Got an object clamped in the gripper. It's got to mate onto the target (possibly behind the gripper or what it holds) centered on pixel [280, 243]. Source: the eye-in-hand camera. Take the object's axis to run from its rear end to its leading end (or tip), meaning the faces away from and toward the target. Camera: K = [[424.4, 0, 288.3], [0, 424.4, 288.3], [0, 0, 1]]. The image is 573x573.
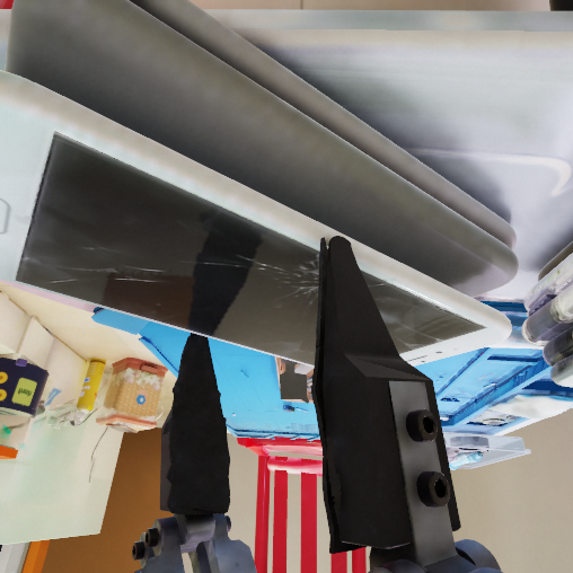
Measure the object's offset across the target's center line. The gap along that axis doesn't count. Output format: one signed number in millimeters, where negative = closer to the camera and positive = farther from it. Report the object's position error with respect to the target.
3.8
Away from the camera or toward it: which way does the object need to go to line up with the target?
toward
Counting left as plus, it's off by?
4.9 mm
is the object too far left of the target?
yes
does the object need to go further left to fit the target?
no
